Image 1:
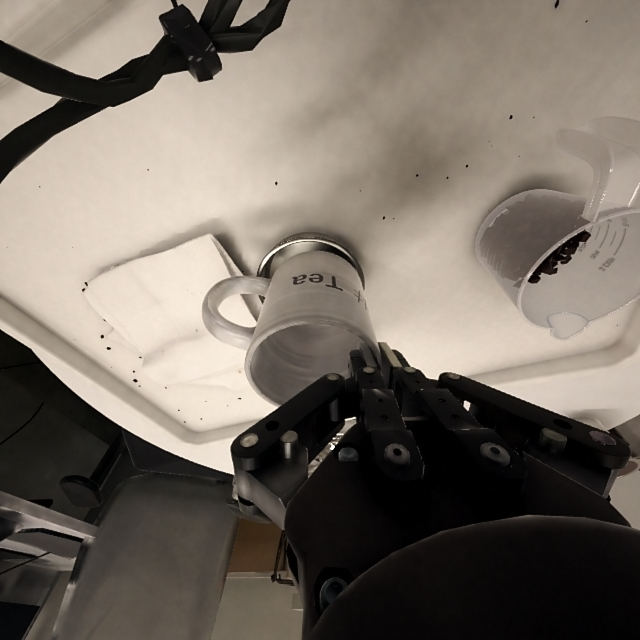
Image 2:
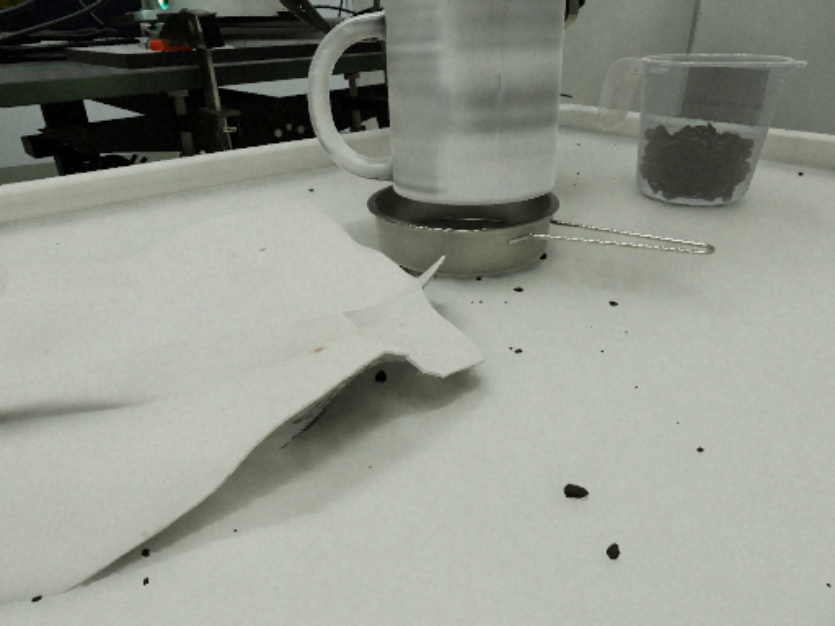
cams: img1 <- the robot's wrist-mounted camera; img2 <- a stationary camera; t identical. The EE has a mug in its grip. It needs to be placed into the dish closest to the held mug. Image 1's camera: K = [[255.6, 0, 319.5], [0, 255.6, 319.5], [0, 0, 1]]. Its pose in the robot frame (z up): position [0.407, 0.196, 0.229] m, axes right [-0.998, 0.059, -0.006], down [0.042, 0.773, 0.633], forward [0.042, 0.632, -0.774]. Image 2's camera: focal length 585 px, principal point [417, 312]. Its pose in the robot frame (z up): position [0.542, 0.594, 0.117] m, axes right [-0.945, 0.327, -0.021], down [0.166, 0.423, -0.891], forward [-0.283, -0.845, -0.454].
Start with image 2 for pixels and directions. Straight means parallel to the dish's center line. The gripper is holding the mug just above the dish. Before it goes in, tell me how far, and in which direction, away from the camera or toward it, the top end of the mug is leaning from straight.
3 degrees, away from the camera
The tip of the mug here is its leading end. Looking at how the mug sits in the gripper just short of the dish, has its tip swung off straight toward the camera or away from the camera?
Its tip has swung 3° toward the camera.
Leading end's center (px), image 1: [316, 294]
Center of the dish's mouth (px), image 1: [310, 289]
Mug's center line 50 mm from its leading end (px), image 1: [315, 328]
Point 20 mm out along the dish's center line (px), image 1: [309, 302]
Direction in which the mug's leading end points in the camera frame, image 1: [0.00, -0.59, 0.81]
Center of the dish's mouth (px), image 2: [462, 198]
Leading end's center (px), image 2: [472, 187]
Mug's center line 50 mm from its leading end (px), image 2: [473, 82]
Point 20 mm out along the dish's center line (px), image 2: [462, 159]
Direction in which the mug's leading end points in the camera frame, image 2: [0.03, 0.91, 0.40]
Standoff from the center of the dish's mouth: 5.7 mm
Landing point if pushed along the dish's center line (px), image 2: [472, 198]
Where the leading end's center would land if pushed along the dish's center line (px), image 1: [316, 290]
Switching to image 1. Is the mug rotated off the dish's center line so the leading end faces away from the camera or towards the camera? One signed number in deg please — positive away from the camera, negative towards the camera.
3
